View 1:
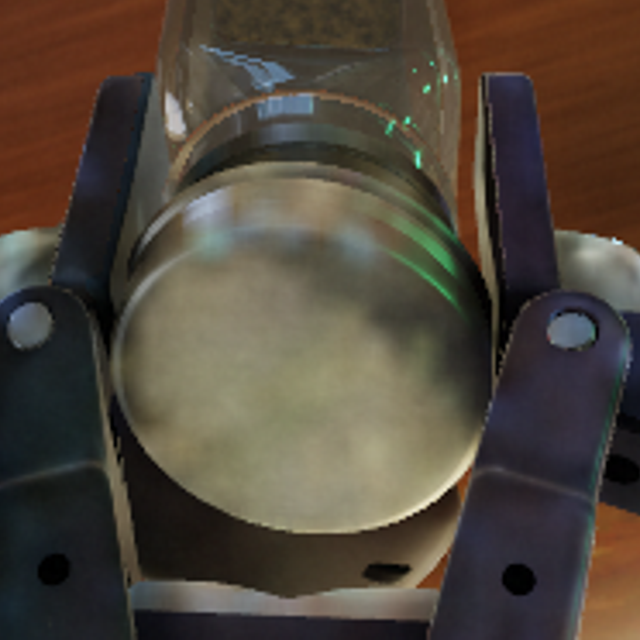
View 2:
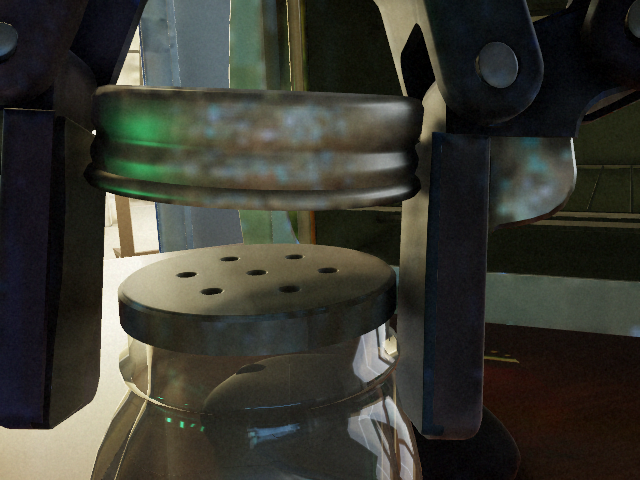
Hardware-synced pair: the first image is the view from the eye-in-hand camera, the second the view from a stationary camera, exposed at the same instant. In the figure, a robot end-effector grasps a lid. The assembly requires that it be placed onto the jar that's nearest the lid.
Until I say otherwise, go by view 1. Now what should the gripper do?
Swing the lid's rear end 5° to the right, pivoting on its leading end. Shift the lid 1 mm to the right and 5 mm further from the camera. Then slide it straight on.
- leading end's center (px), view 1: [309, 323]
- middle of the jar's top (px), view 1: [310, 279]
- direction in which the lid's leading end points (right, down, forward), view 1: [0.05, -0.43, 0.90]
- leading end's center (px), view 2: [253, 180]
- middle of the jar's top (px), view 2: [258, 271]
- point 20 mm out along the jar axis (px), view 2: [249, 136]
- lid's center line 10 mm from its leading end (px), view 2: [254, 106]
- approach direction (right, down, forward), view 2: [0.05, 0.98, 0.20]
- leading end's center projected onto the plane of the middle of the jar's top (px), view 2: [260, 279]
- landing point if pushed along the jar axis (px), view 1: [305, 252]
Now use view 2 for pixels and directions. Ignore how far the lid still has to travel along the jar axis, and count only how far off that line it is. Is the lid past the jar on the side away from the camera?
No
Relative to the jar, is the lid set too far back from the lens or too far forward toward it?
Too far forward toward the lens, 5 mm.
